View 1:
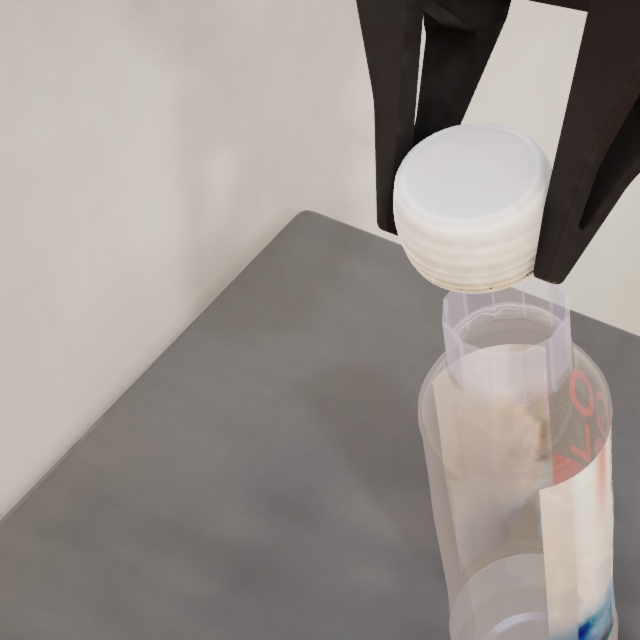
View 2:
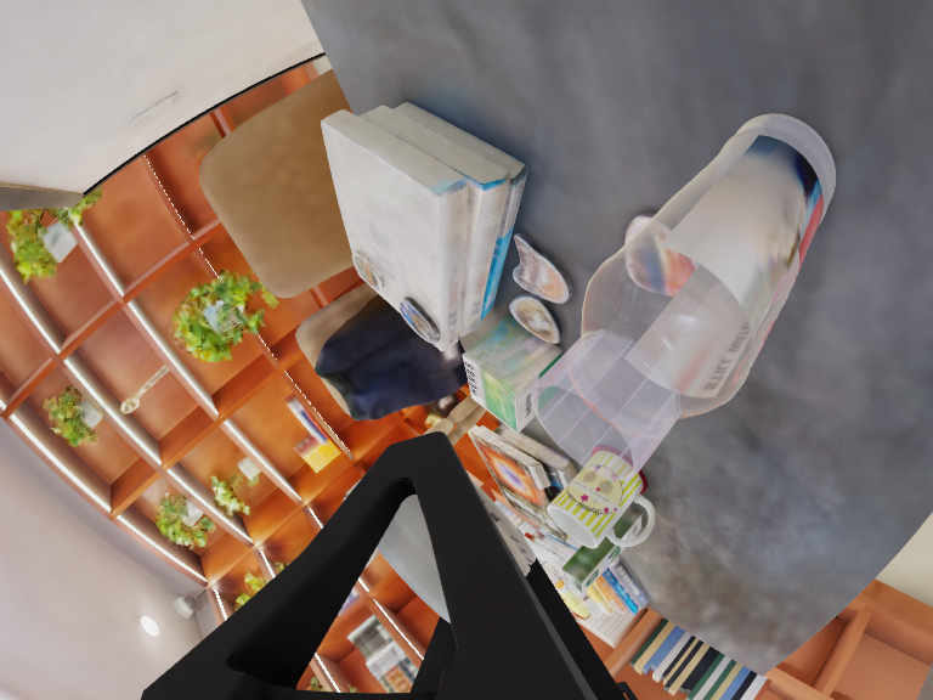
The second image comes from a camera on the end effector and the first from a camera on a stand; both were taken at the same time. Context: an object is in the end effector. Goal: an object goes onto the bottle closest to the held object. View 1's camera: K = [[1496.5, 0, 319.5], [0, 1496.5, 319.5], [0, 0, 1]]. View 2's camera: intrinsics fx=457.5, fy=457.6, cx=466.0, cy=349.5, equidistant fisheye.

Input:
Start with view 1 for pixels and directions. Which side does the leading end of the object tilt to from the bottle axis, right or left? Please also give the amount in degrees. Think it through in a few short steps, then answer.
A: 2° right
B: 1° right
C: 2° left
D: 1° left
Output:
Leading end at (481, 239)
20 mm back along its center line: (472, 184)
If it were straight, that would be at (475, 182)
The difference has a component of 2.8 px left
At about 4.01 px/mm, that's 2.8 / 4.01 = 0.7 mm
Its back end leans asin(0.7 / 20) = 2° that way, so its leading end points right
So: A
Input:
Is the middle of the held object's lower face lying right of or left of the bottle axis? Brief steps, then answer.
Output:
Leading end at (481, 239), bottle at (505, 308)
Gap along the axis ≈ 31.1 mm
Pushed straight on, it lands at (489, 321)
Its miss has a component of 17.7 px left
Scale that way ≈ 3.64 px/mm
Offset = 17.7 / 3.64 = 4.9 mm
So: Left
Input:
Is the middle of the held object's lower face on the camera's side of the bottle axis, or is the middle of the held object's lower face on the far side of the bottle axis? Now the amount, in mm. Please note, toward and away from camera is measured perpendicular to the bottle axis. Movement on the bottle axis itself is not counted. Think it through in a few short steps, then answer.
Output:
View 1: leading end at (481, 239), bottle at (505, 308)
View 2: leading end at (481, 505), bottle at (581, 434)
Let g be the gap along the axis, d the offset away from view 1's camera, and s the offset to the right in view 1
s ≈ -4.9 mm
In view 1 it looks 18.4 mm out along the axis: 0.69 g + 0.72 d + 0.01 s = 18.4
In view 2 it looks 29.2 mm out along the axis: 0.91 g - 0.38 d + 0.15 s = 29.2
Solving: g = 31.1 mm, d = -4.2 mm
So: Camera's side, 4.2 mm
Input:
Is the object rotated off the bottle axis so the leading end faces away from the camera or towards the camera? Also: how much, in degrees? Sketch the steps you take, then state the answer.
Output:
If it were straight, the object would be seen about 47° from end-on
It's seen about 44° from end-on
Its back end leans 47 - 44 = 3° towards the camera, so its leading end points away from the camera
So: Away, 3°
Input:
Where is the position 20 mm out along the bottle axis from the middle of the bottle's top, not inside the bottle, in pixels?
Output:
(501, 256)
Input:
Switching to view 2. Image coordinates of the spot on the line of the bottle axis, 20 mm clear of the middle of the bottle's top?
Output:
(531, 489)
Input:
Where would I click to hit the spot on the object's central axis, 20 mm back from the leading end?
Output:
(419, 559)
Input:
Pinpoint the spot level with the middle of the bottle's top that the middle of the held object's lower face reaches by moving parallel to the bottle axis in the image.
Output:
(562, 421)
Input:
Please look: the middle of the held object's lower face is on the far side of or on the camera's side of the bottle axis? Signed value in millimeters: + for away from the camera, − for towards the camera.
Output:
2.3
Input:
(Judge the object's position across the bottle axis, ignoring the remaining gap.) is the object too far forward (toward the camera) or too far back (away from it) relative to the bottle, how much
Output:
too far back, 2.3 mm
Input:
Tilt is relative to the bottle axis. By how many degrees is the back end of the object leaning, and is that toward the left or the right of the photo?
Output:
3°, toward the left.
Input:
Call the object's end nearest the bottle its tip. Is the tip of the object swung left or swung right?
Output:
It's swung right.
